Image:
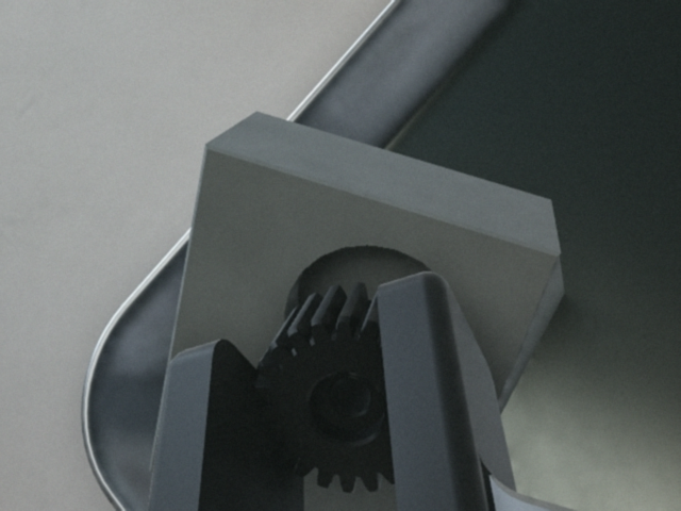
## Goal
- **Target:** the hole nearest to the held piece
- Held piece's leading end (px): [361, 363]
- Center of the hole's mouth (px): [371, 329]
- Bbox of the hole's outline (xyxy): [285, 245, 462, 406]
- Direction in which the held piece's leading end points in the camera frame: [0.18, -0.29, 0.94]
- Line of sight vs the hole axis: 29°
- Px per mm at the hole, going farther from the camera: 6.7
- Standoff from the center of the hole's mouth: 6.1 mm
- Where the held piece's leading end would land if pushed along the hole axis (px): [369, 340]
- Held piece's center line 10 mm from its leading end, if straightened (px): [346, 408]
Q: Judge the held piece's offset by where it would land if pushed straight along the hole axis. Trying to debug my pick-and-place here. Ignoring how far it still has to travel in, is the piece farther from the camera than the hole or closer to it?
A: Farther
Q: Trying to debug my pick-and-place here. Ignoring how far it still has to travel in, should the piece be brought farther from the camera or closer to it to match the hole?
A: Closer
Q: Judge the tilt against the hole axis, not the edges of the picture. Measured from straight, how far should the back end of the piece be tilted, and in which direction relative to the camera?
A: 5°, away from the camera
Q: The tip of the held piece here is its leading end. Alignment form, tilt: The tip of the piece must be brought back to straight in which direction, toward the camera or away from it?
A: The tip must be brought back 5° toward the camera.
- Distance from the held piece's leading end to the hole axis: 1.6 mm
